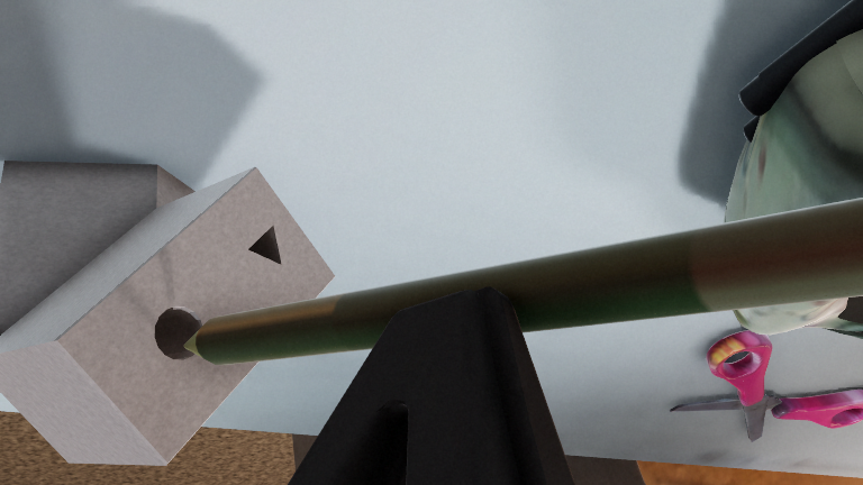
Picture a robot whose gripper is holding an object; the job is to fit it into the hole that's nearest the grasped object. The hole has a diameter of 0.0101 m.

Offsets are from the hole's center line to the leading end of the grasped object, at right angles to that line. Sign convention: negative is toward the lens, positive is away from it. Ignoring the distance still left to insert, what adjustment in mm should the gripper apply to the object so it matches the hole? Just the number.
0.6

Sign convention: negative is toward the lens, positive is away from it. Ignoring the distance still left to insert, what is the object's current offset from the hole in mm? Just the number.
-0.6

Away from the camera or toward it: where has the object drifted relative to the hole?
Toward it

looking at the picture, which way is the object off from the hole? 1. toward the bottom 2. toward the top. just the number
1

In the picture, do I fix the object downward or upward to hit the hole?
Fix it upward in the picture.
